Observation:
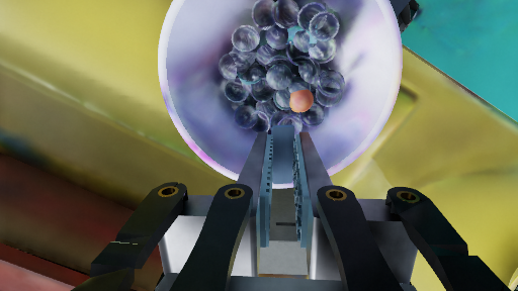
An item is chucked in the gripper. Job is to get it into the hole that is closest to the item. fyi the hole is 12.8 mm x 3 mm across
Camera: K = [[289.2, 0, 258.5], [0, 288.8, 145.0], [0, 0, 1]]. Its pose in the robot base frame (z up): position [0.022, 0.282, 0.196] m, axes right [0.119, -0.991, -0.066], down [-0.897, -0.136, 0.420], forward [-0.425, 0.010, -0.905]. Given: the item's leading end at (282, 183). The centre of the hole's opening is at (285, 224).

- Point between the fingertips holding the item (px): (283, 155)
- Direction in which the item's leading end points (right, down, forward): [0.02, 0.91, 0.42]
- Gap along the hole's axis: 34.5 mm
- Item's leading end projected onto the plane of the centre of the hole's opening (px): (280, 231)
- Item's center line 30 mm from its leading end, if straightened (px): (284, 133)
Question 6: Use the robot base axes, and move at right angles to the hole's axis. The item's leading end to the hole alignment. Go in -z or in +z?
-z
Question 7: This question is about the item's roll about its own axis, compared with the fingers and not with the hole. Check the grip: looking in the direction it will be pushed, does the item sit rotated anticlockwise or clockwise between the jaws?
It sits rotated anticlockwise between the jaws.
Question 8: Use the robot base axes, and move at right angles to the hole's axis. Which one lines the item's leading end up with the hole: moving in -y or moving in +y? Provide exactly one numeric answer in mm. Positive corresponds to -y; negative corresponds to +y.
3.4
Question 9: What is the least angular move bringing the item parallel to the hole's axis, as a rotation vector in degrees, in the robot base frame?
[0, 0, -1]
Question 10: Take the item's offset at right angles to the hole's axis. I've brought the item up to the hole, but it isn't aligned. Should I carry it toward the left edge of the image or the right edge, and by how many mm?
The right edge, 3.2 mm
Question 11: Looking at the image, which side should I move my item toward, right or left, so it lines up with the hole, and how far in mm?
Right, 3.2 mm
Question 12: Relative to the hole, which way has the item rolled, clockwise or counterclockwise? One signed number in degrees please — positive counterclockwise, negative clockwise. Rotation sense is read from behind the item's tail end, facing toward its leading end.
6
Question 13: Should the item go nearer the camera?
No
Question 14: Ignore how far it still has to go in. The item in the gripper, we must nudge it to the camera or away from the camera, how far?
Away from the camera, 7.1 mm.
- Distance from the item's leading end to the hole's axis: 7.7 mm
